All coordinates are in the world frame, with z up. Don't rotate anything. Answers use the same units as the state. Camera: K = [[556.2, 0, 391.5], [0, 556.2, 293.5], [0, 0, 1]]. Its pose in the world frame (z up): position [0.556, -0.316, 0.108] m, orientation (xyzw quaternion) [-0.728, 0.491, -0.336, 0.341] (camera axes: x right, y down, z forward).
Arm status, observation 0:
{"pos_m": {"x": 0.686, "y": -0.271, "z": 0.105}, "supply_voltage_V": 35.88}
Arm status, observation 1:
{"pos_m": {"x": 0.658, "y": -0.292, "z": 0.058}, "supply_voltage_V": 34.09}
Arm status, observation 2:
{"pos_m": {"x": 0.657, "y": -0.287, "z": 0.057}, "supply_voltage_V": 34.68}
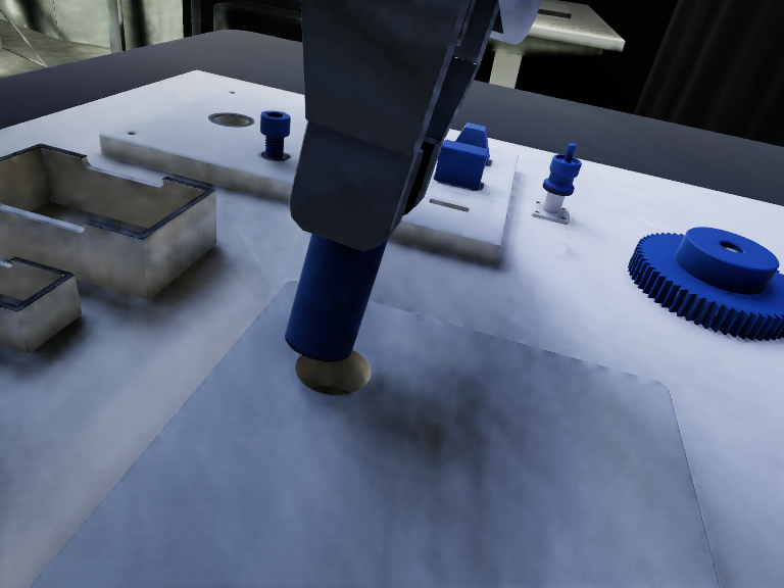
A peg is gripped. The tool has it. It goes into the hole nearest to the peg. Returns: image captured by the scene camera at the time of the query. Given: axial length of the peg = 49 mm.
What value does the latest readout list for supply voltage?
34.68 V
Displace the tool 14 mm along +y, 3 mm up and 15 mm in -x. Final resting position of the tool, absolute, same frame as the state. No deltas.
{"x": 0.642, "y": -0.273, "z": 0.060}
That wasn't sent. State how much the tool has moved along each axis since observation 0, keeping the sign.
{"x": -0.029, "y": -0.016, "z": -0.048}
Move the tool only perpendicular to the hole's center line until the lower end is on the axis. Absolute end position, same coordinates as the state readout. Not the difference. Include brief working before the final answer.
Now at {"x": 0.657, "y": -0.287, "z": 0.057}
Move by {"x": 0.000, "y": -0.004, "z": 0.000}
x: 0.657 + 0.000 = 0.657
y: -0.287 - 0.004 = -0.291
z: 0.057 + 0.000 = 0.057
Answer: {"x": 0.657, "y": -0.291, "z": 0.057}
